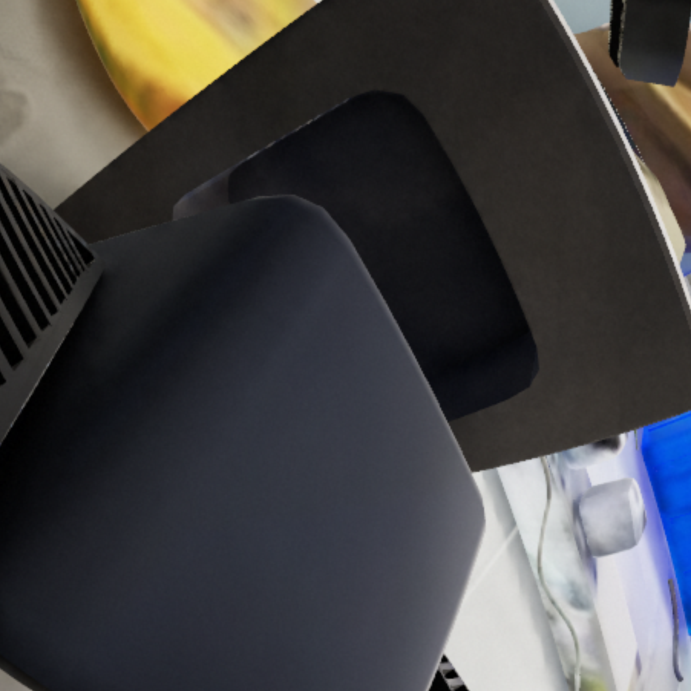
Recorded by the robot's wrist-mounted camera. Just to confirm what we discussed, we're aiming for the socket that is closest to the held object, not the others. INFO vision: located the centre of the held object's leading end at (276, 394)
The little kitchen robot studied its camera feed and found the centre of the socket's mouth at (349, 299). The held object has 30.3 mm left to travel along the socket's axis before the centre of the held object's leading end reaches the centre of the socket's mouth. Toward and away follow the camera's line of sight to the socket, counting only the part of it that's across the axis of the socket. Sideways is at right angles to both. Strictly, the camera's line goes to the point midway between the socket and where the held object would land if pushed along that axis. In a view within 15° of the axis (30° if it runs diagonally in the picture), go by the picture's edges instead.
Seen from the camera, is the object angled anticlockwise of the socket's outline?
No
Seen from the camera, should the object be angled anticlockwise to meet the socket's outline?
Yes
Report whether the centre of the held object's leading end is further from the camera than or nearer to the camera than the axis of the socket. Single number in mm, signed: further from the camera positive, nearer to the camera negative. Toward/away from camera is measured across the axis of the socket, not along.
-1
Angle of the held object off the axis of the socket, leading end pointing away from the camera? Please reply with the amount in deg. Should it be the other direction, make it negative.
-14
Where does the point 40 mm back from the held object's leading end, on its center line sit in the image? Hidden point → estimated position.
(105, 625)
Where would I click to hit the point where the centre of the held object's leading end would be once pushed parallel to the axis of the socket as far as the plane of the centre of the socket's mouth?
(351, 297)
